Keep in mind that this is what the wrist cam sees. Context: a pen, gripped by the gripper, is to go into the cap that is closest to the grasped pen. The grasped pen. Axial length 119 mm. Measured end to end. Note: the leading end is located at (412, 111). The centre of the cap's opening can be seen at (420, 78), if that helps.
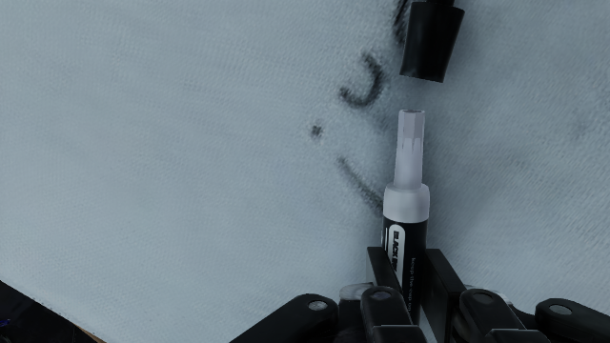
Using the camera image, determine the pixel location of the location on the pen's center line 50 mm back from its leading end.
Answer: (403, 242)
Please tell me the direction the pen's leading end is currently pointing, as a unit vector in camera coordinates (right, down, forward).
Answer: [-0.01, -0.96, -0.28]
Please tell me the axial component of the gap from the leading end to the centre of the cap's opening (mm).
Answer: 11 mm
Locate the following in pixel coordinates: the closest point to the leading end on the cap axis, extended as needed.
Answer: (412, 110)
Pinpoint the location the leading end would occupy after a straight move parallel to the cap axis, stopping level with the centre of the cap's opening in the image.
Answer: (420, 78)
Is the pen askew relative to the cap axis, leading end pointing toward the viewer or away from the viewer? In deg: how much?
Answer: Toward, 4 degrees
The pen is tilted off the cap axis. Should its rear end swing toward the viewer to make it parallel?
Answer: Yes
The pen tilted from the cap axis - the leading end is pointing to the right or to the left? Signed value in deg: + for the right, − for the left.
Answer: -10
